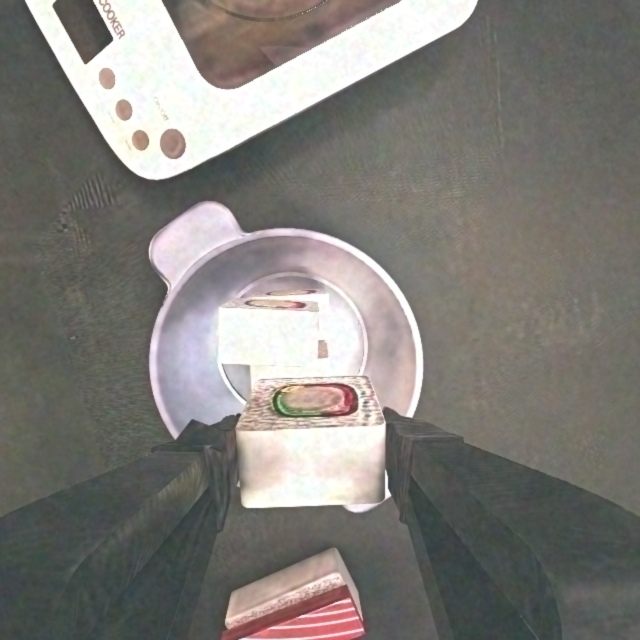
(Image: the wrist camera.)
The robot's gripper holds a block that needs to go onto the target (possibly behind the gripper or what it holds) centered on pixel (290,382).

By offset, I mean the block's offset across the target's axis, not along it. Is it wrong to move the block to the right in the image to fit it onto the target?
Yes
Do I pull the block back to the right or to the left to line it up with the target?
left
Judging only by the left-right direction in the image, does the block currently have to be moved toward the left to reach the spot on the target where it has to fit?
Yes
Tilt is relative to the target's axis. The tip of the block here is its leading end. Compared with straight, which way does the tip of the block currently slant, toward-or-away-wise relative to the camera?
Toward the camera
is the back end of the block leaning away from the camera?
yes
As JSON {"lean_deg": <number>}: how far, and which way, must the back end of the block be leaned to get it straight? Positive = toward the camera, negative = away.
{"lean_deg": 4}
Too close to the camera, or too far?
Too close.
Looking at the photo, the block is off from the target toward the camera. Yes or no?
Yes
